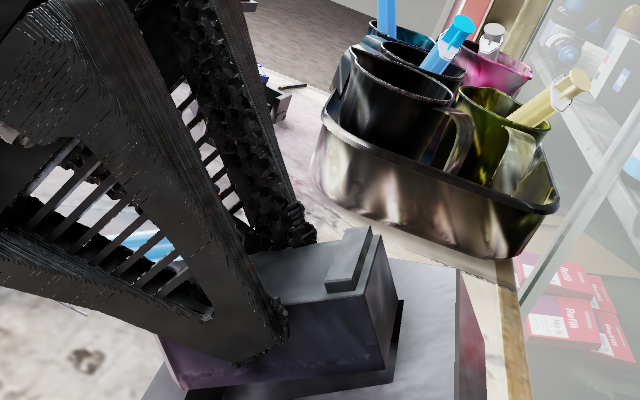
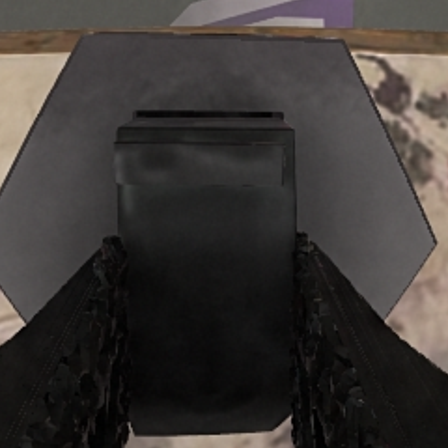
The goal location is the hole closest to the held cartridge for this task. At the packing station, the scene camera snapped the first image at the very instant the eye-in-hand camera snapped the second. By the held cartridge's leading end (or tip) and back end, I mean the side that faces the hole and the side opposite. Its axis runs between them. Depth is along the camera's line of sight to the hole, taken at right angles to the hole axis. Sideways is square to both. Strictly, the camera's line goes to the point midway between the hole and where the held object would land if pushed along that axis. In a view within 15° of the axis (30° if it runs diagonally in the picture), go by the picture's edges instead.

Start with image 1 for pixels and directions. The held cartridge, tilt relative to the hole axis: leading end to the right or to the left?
left
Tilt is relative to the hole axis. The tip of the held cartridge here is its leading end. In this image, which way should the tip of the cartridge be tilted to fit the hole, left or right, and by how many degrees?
Right, 7 degrees
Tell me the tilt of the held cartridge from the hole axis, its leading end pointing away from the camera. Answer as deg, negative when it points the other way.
-2
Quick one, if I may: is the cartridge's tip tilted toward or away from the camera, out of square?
Toward
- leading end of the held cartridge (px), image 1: [283, 344]
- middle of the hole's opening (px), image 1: [289, 356]
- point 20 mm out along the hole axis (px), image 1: [258, 295]
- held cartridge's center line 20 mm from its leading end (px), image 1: [259, 276]
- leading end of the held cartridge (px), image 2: [212, 262]
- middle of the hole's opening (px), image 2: [211, 253]
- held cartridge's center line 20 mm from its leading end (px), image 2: [210, 301]
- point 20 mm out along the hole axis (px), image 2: [219, 299]
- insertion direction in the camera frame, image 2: [-0.10, -0.18, 0.98]
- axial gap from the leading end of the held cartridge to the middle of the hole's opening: 0.004 m
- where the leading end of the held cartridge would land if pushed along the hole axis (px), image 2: [211, 254]
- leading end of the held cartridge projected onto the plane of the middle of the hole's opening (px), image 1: [289, 356]
